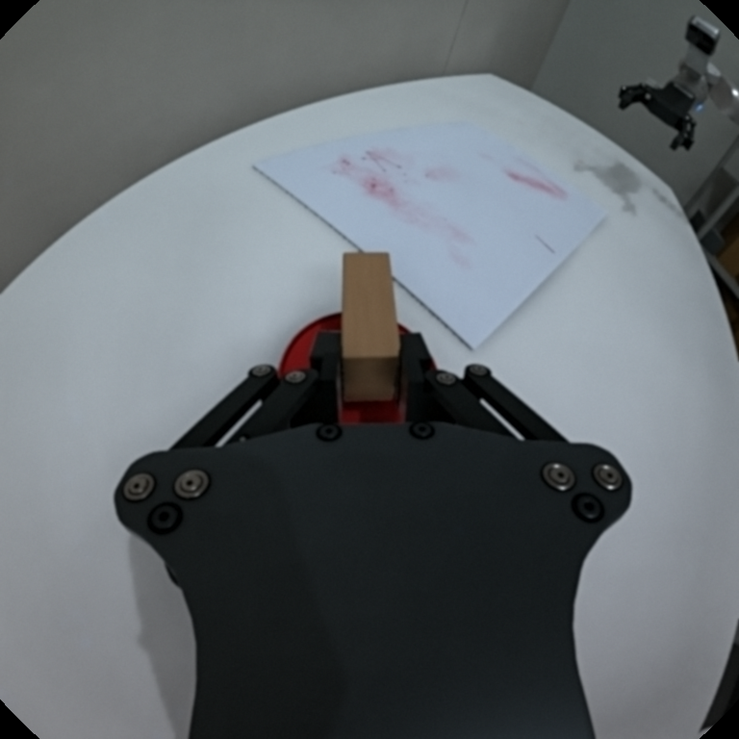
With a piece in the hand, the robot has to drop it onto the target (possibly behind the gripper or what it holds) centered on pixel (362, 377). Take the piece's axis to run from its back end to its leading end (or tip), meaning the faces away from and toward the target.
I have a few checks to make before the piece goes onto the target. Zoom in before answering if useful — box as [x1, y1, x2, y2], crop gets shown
[210, 250, 500, 540]
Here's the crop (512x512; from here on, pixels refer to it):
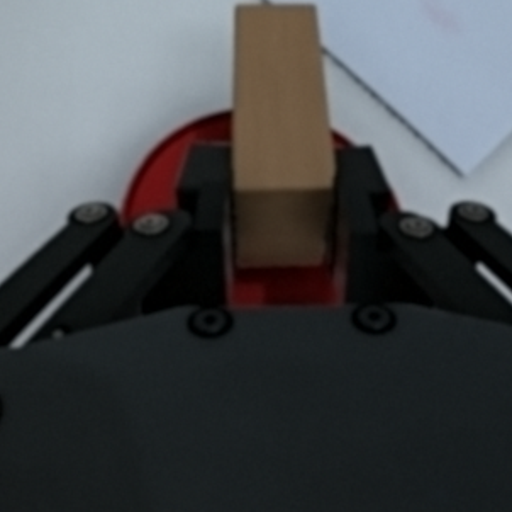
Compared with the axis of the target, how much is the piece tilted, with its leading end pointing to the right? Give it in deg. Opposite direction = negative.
8.3
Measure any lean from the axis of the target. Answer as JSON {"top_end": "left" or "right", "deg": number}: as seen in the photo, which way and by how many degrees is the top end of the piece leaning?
{"top_end": "left", "deg": 8.3}
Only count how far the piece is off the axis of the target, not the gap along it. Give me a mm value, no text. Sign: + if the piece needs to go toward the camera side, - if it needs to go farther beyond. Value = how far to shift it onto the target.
11.2
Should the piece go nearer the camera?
Yes
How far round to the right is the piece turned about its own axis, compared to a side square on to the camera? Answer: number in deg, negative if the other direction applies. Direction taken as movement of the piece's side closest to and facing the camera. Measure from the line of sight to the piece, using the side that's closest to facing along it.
4.0
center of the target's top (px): [268, 225]
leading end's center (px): [275, 173]
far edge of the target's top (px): [304, 114]
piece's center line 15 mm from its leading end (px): [277, 131]
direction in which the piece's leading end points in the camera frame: [-0.03, 0.50, 0.87]
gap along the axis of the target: 3.1 mm
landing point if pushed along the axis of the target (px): [273, 180]
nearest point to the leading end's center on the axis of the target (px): [270, 218]
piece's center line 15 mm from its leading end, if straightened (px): [288, 134]
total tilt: 8.3°
